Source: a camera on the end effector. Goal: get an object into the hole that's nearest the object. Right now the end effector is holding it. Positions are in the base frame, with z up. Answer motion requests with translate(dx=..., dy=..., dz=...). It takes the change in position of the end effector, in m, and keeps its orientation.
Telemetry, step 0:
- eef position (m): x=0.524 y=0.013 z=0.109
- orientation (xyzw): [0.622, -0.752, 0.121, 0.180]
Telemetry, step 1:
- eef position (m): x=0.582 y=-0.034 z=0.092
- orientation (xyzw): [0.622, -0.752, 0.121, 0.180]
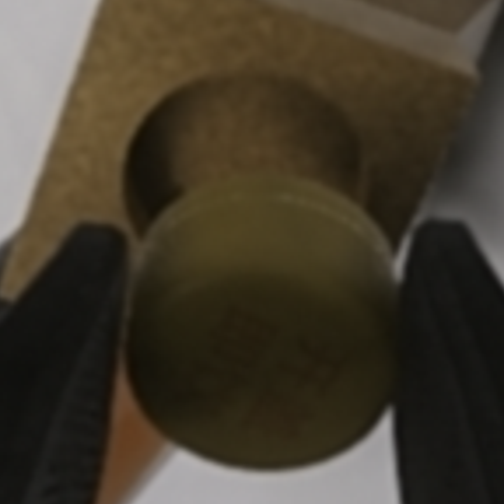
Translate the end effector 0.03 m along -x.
translate(dx=-0.030, dy=0.000, dz=0.000)
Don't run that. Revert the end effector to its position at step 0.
translate(dx=-0.058, dy=0.047, dz=0.017)
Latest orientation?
[0.622, -0.752, 0.121, 0.180]
